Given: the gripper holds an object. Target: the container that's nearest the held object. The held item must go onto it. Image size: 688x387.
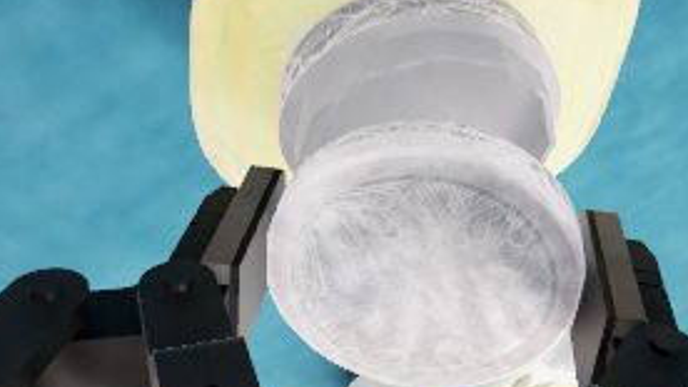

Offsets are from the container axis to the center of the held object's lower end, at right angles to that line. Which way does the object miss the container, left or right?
left

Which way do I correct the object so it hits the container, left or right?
right

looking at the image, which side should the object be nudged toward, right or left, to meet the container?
right

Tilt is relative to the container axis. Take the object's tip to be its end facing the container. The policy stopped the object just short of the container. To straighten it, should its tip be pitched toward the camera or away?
Its tip should be pitched toward the camera.

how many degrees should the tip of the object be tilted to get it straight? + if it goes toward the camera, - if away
+15°

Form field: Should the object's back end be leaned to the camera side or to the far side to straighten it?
The back end should be leaned 15° to the far side.

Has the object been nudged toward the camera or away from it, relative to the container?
Away from it

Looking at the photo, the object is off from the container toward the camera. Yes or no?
No

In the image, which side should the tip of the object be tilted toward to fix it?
Left

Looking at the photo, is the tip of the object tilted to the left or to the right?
To the right.
